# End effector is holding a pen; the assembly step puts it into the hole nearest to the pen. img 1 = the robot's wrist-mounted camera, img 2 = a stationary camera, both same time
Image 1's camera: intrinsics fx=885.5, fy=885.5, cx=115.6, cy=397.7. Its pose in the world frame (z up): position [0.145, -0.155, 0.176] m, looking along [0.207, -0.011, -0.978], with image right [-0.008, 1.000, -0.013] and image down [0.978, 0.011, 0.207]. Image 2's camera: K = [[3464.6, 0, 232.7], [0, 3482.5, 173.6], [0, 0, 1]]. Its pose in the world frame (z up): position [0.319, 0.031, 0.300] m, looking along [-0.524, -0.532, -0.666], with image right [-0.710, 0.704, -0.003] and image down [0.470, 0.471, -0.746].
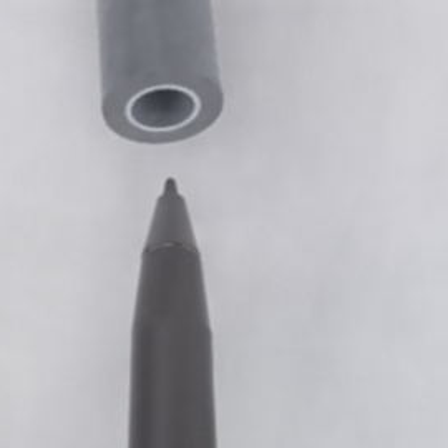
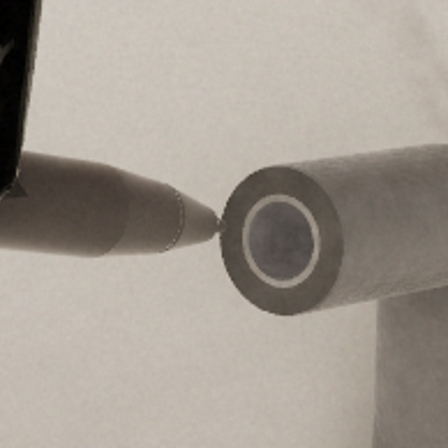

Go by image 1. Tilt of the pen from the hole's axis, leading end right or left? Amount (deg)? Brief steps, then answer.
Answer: Leading end at [170, 178]
30 mm back along its center line: [171, 405]
If it were straight, that would be at [191, 418]
The difference has a component of 18.3 px left
At about 9.32 px/mm, that's 18.3 / 9.32 = 2.0 mm
Its back end leans asin(2.0 / 30) = 4° that way, so its leading end points right
So: right, 4 degrees
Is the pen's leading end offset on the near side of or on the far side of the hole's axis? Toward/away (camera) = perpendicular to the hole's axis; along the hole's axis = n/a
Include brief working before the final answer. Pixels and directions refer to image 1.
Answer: Image 1: leading end at [170, 178], hole at [162, 109]
Image 2: leading end at [224, 226], hole at [280, 241]
Let g be the gap along the axis, d the offset away from image 1's camera, and s the offset to the right in image 1
s ≈ 0.2 mm
In image 1 it looks 8.0 mm out along the axis: 0.82 g + 0.58 d = 8.0
In image 2 it looks -2.3 mm across the axis (down is positive): 0.86 d + 0.51 s = -2.3
Solving: g = 11.7 mm, d = -2.8 mm
So: near side
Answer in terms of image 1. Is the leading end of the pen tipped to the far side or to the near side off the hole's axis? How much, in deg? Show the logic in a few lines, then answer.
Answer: If it were straight, the pen would be seen about 59° from end-on
It's seen about 50° from end-on
Its back end leans 59 - 50 = 9° to the near side, so its leading end points to the far side
So: far side, 9 degrees
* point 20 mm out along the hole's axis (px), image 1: [175, 251]
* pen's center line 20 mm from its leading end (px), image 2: [103, 211]
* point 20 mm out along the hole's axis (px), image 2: [167, 260]
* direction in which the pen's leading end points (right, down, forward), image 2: [0.57, 0.09, 0.82]
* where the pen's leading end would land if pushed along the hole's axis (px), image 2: [289, 216]
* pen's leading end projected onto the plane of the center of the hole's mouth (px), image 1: [163, 95]
